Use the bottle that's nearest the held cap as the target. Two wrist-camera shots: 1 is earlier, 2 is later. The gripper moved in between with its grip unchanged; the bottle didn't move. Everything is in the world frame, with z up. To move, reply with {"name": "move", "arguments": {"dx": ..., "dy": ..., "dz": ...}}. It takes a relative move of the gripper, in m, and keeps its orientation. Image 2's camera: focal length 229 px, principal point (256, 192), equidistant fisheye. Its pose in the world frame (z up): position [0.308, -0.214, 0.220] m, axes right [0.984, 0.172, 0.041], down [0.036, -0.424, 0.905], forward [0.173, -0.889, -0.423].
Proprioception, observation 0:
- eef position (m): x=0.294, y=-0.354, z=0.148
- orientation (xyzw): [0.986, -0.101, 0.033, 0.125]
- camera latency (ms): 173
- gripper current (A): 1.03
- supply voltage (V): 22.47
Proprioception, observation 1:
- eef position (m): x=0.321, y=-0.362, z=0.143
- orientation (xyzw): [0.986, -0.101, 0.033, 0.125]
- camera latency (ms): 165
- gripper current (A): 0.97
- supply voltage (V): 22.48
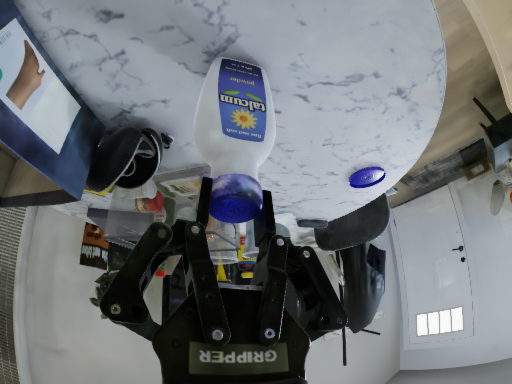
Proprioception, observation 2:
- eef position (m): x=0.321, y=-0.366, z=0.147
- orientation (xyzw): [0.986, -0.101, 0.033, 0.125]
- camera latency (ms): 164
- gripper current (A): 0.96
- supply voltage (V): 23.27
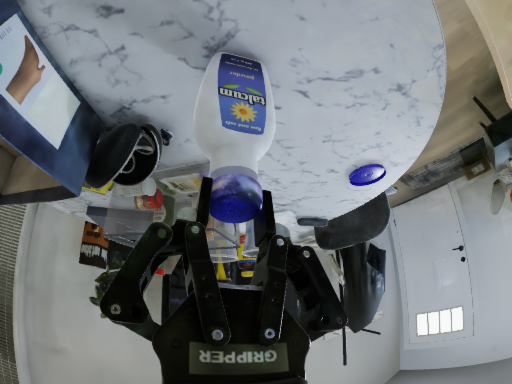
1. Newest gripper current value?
0.96 A

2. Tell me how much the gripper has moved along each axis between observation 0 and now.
x=0.027, y=-0.012, z=-0.001
